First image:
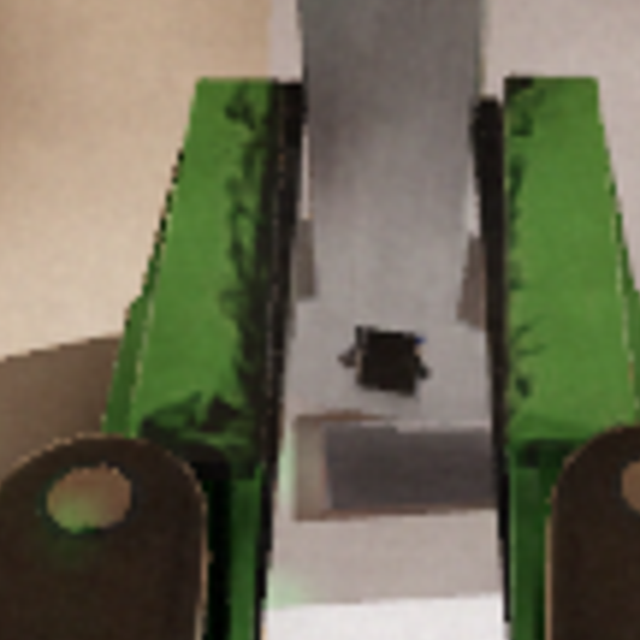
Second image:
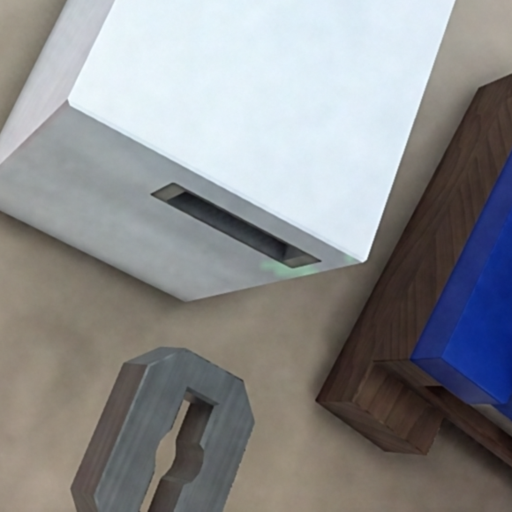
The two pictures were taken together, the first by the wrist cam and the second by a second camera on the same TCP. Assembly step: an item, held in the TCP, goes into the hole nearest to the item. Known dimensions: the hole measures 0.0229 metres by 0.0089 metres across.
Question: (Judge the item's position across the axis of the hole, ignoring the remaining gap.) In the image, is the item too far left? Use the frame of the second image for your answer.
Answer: No

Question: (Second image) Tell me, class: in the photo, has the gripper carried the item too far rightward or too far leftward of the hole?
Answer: It has carried it too far rightward.

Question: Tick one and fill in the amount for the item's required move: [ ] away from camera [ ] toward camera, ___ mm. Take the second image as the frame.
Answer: Toward camera, 3 mm

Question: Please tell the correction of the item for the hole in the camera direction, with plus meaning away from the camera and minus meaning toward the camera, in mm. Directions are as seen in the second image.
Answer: -3 mm
